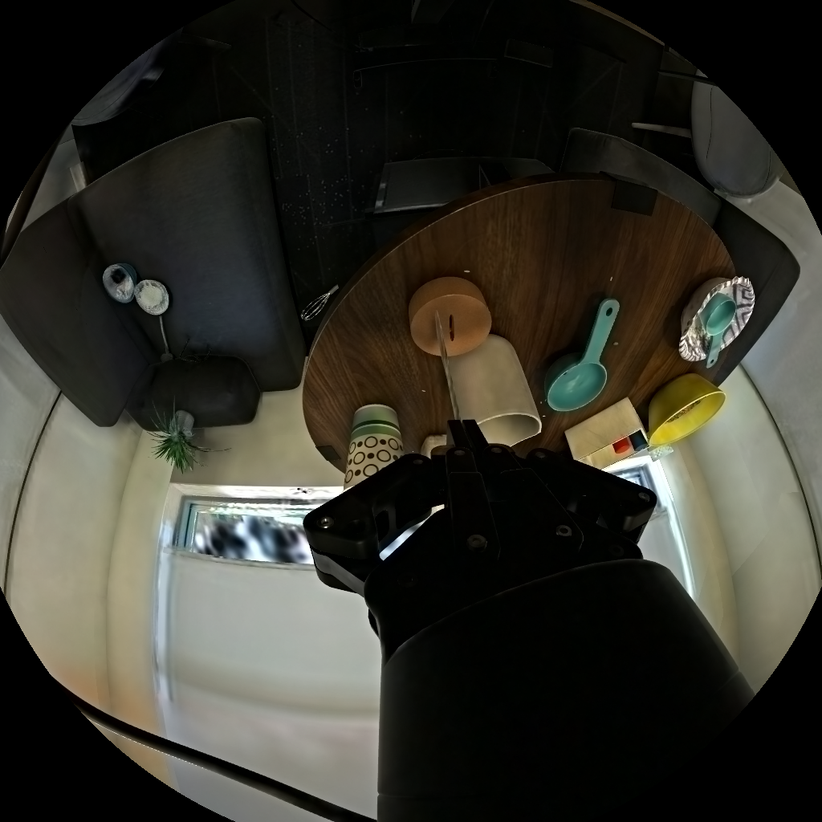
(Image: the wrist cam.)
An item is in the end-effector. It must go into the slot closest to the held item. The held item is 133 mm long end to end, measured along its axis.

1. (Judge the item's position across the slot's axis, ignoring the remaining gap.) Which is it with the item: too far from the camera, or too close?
Too close to the camera, 13.2 mm.
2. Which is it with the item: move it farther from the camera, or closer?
Move it farther from the camera, 13.2 mm.
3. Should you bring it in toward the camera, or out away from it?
Out away from it
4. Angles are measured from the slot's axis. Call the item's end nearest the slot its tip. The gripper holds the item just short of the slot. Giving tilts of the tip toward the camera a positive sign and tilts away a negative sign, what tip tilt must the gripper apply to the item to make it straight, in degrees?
+10°
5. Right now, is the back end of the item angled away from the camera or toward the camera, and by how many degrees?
Toward the camera, 10 degrees
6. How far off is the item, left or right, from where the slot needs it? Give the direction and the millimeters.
11.2 mm left
